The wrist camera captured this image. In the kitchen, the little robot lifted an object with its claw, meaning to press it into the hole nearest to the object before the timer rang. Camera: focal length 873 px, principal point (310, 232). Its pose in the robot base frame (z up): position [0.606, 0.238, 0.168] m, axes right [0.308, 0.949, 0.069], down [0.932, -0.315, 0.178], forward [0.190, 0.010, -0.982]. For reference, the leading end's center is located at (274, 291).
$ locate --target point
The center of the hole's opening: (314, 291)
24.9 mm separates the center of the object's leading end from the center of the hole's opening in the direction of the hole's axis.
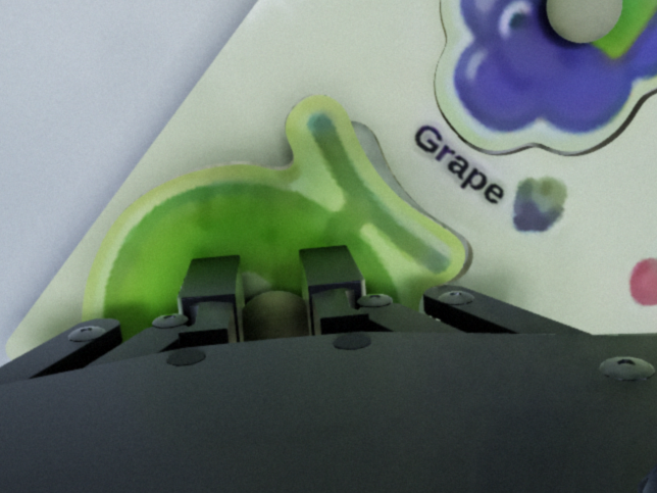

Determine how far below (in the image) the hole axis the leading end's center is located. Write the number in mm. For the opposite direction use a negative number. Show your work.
Leading end at (274, 291), hole at (314, 291)
Gap along the axis ≈ 24.9 mm
Pushed straight in, it lands at (270, 258)
Its miss has a component of 33.4 px toward the top of the picture
Scale that way ≈ 5.17 px/mm
Offset = 33.4 / 5.17 = 6.5 mm
Answer: -6.5

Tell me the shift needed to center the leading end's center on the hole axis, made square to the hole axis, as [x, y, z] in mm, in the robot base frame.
[8.7, 5.9, 0.0]

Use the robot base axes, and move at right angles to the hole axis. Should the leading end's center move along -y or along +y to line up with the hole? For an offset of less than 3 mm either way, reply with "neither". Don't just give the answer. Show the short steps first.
Move right ≈ 8.3 mm, along [0.31, 0.95, 0.00]
Move toward the bottom of the picture ≈ 6.5 mm, along [0.95, -0.31, 0.00]
y: 8.3 × 0.95 + 6.5 × -0.31 = 5.9 mm
Answer: +y

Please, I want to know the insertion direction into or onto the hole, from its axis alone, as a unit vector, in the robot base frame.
[0.00, 0.00, -1.00]

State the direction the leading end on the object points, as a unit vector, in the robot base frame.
[-0.02, 0.01, -1.00]

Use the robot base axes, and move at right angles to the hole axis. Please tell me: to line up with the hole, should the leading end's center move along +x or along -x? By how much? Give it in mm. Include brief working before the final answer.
Move right ≈ 8.3 mm, along [0.31, 0.95, 0.00]
Move toward the bottom of the picture ≈ 6.5 mm, along [0.95, -0.31, 0.00]
x: 8.3 × 0.31 + 6.5 × 0.95 = 8.7 mm
Answer: +x, 8.7 mm

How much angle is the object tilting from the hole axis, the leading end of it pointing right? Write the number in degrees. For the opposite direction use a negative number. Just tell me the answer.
0

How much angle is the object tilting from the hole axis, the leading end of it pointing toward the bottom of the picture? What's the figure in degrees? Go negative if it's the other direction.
-2

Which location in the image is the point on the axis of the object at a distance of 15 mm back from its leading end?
(277, 319)

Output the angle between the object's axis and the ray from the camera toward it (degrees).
16 degrees
